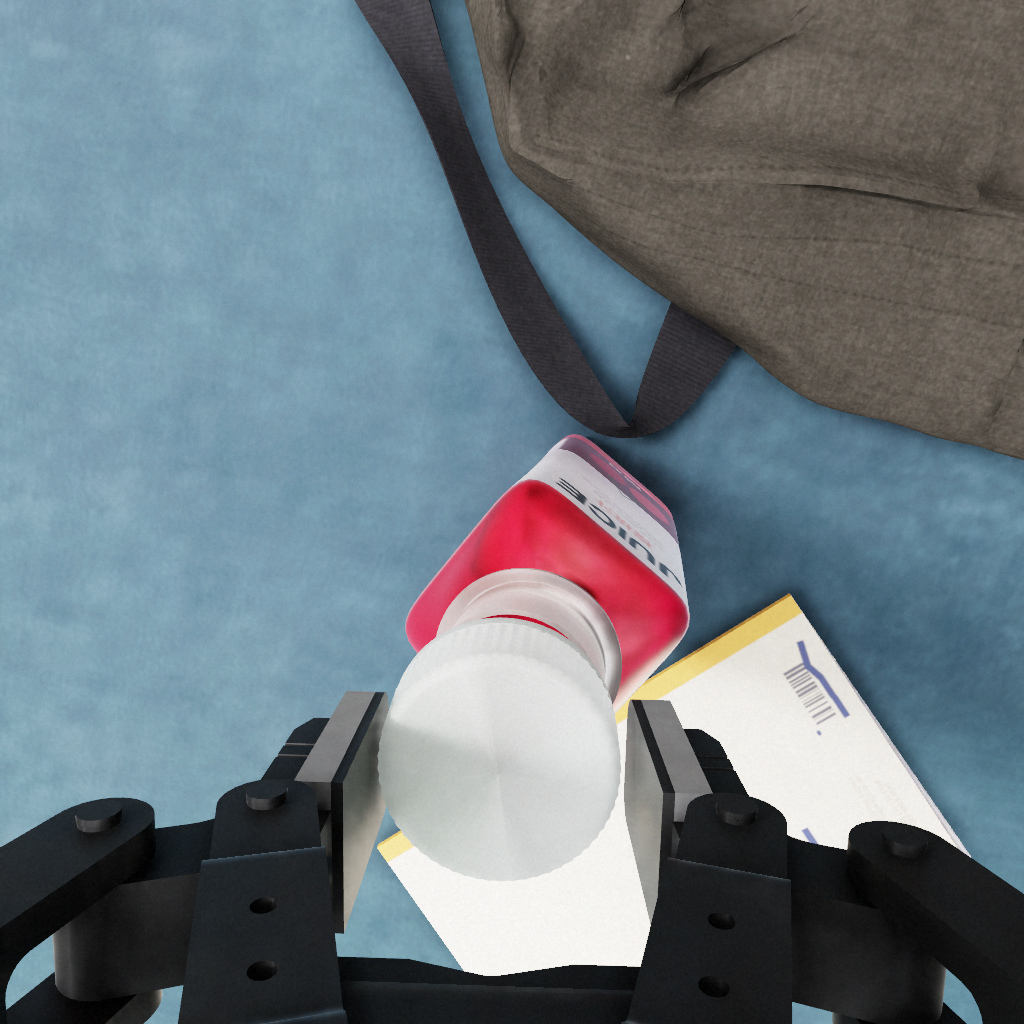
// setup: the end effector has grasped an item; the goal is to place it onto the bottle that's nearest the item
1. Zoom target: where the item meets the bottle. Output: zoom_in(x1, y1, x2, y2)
zoom_in(390, 520, 720, 850)
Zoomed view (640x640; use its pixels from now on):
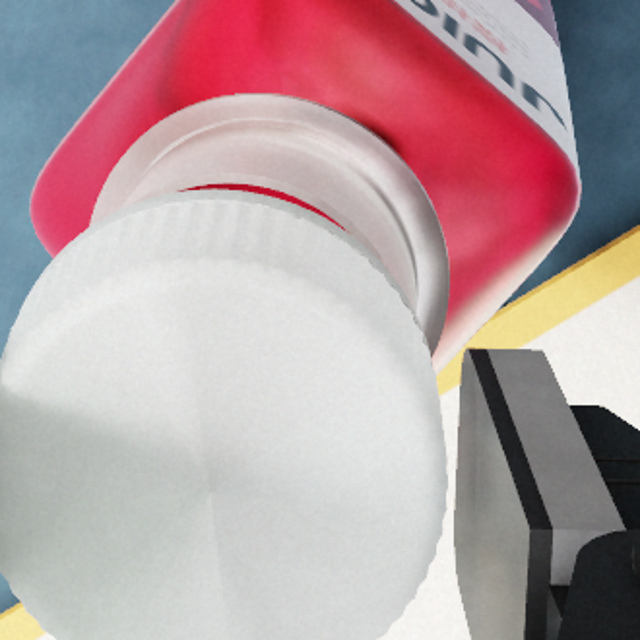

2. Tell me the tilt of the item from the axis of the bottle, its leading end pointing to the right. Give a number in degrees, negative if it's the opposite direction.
-7

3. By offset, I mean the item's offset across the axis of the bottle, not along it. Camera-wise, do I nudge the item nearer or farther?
nearer

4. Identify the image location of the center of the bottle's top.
(237, 340)

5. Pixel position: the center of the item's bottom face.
(219, 396)

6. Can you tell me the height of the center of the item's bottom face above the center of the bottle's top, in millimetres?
9.7 mm

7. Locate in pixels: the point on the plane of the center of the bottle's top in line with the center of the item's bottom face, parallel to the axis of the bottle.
(234, 357)

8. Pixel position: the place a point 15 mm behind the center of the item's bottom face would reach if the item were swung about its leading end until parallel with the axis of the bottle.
(192, 468)

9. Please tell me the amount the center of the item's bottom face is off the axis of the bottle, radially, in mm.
1.8 mm
